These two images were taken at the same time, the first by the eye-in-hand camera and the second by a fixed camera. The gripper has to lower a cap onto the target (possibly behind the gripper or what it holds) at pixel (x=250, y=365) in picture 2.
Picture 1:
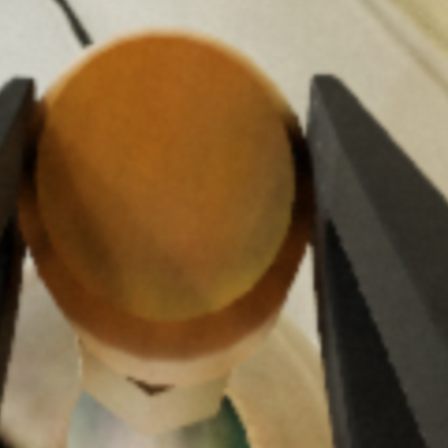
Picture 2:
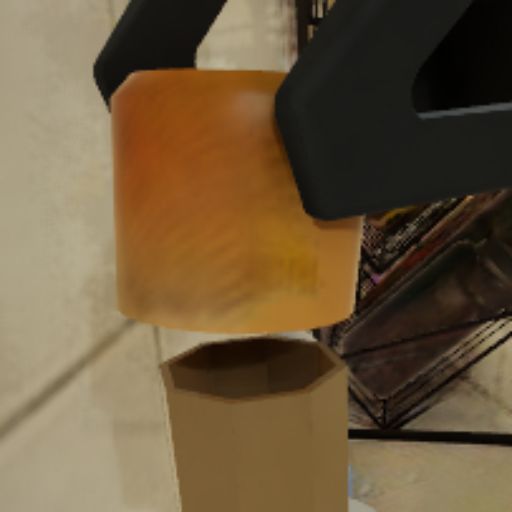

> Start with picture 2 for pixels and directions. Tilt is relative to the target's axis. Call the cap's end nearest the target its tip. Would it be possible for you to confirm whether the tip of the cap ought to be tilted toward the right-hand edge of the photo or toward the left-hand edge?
It ought to be tilted toward the right-hand edge.
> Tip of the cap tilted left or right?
Left
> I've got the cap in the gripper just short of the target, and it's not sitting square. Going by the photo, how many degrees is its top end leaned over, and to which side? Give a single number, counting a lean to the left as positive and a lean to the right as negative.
-5°
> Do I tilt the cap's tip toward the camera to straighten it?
No.
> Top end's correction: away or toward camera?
toward
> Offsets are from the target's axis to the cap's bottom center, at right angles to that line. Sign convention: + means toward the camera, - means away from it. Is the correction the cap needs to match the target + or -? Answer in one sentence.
The correction is -.
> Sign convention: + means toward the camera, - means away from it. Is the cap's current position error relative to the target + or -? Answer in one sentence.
The error is +.
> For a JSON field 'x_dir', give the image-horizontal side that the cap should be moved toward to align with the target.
right
